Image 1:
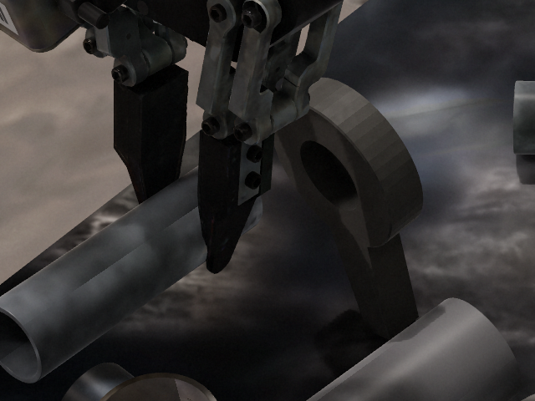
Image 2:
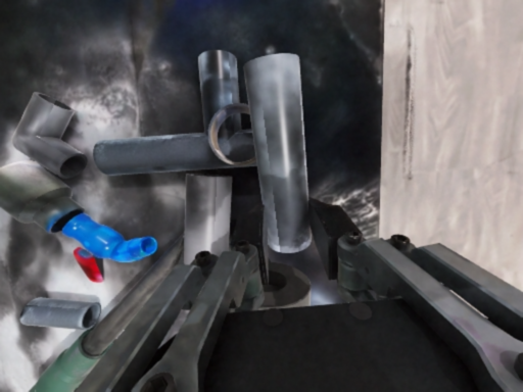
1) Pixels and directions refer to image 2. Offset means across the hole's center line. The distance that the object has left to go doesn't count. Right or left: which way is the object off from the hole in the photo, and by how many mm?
Right, 14.5 mm
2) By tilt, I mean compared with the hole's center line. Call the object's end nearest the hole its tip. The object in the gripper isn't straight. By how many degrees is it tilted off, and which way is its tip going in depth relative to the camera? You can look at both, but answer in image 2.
12°, tip away from the camera
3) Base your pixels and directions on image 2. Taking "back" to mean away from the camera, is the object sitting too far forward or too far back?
too far forward
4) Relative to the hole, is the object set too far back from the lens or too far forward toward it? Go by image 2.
Too far forward toward the lens, 5.1 mm.
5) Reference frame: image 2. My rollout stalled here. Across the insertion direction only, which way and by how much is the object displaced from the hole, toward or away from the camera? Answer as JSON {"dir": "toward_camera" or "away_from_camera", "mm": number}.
{"dir": "toward_camera", "mm": 5.1}
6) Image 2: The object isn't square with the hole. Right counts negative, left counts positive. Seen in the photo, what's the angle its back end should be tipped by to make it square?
-7°
